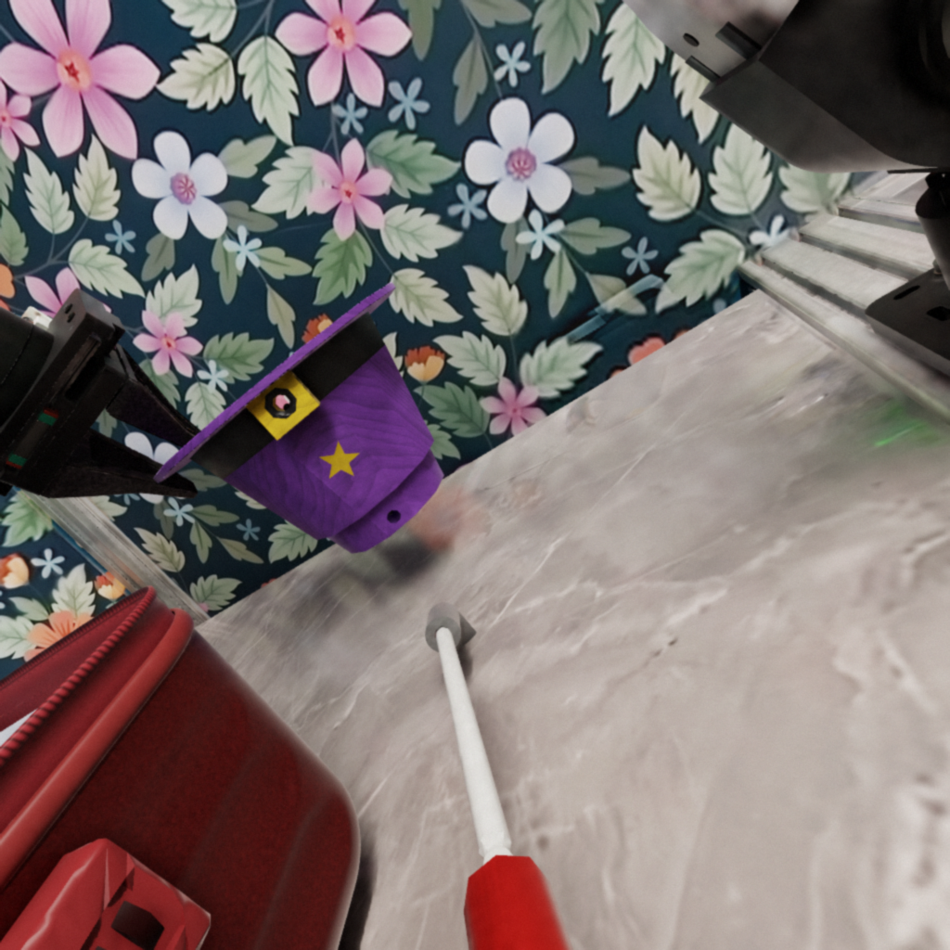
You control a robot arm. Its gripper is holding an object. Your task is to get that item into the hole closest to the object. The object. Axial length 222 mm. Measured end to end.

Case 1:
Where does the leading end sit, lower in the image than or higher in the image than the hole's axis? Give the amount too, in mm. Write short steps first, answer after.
Leading end at (442, 629), hole at (443, 634)
Gap along the axis ≈ 2.0 mm
Pushed straight in, it lands at (442, 628)
Its miss has a component of 6.3 px up in the image
Scale that way ≈ 2.41 px/mm
Offset = 6.3 / 2.41 = 2.6 mm
Final answer: higher, 2.6 mm
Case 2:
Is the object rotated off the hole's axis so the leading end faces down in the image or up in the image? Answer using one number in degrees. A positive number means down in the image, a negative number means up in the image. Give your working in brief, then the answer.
Leading end at (442, 629)
50 mm back along its center line: (453, 673)
If it were straight, that would be at (440, 660)
The difference has a component of 13.7 px down in the image
At about 3.03 px/mm, that's 13.7 / 3.03 = 4.5 mm
Its rear end leans asin(4.5 / 50) = 5° that way, so its leading end points up in the image
Final answer: -5
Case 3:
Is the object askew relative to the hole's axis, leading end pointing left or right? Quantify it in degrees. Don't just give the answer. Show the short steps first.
Leading end at (442, 629)
50 mm back along its center line: (453, 673)
If it were straight, that would be at (440, 660)
The difference has a component of 12.4 px right
At about 2.99 px/mm, that's 12.4 / 2.99 = 4.1 mm
Its rear end leans asin(4.1 / 50) = 5° that way, so its leading end points left
Final answer: left, 5°
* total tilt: 7°
